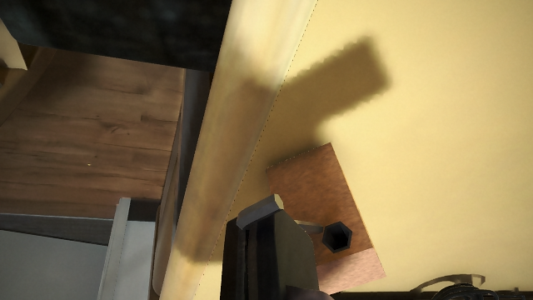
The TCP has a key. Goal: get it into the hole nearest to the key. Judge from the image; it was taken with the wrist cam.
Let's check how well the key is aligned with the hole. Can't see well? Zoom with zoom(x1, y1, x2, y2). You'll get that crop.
zoom(270, 160, 380, 270)
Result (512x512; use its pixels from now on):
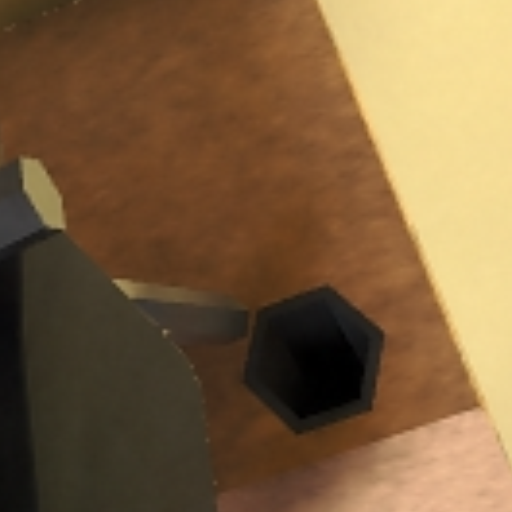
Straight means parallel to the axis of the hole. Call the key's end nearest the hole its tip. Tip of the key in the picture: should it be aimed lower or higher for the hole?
lower
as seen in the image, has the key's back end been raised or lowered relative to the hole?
it's been lowered.
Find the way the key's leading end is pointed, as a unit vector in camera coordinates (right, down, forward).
[0.46, 0.23, 0.86]
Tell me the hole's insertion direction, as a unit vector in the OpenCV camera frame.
[0.40, 0.59, 0.70]
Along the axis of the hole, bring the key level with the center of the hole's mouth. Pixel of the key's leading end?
(232, 328)
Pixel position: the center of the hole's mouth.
(312, 357)
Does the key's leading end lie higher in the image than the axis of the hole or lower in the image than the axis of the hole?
higher
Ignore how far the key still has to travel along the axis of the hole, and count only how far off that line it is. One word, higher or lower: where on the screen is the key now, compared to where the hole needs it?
higher
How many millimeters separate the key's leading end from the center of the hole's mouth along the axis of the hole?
2 mm
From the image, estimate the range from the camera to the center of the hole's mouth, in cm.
13.7 cm
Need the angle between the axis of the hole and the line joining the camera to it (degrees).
27
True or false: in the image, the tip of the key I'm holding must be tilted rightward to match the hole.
False
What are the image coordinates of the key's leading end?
(227, 320)
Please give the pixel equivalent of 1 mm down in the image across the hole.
11.2
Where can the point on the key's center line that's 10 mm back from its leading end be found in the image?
(186, 316)
